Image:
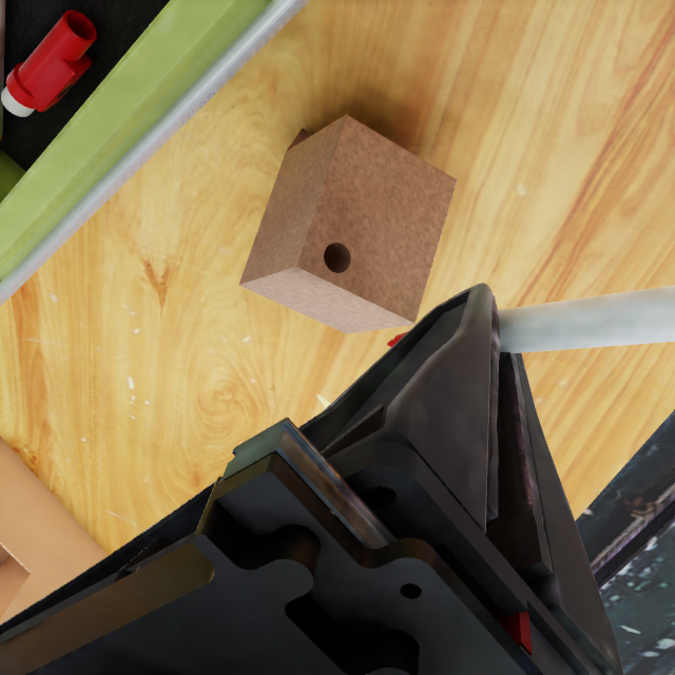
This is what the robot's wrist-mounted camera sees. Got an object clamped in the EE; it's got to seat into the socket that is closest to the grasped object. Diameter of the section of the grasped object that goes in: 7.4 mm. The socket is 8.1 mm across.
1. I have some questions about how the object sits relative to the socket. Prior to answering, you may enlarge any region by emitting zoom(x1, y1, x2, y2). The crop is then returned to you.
zoom(230, 150, 560, 480)
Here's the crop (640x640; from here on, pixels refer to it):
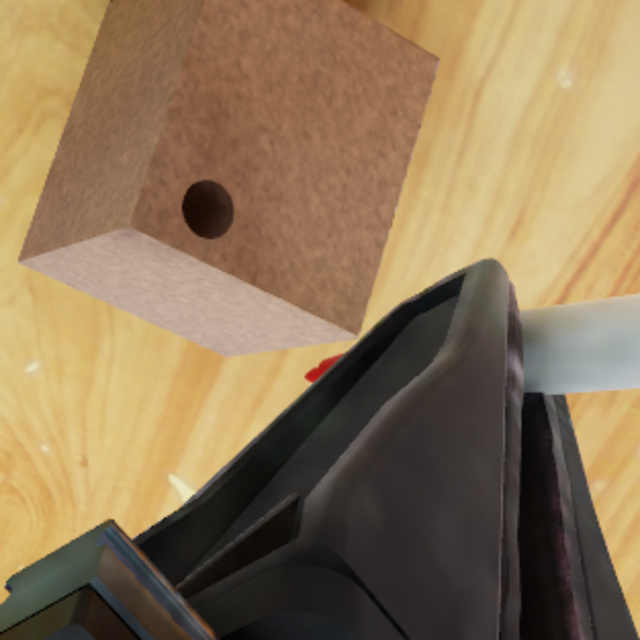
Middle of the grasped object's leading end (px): [307, 376]
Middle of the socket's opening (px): [208, 209]
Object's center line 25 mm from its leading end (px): [430, 363]
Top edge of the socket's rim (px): [202, 180]
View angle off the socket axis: 30°
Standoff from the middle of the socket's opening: 8.6 mm
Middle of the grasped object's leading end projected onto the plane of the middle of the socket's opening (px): [274, 380]
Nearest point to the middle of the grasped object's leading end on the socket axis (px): [239, 199]

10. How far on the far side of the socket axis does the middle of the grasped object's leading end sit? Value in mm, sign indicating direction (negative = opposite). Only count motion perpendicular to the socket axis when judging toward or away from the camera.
4.9

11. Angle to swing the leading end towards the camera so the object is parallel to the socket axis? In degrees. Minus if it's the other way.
-4

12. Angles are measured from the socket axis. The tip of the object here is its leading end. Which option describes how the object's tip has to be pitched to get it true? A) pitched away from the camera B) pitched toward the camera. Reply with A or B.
A
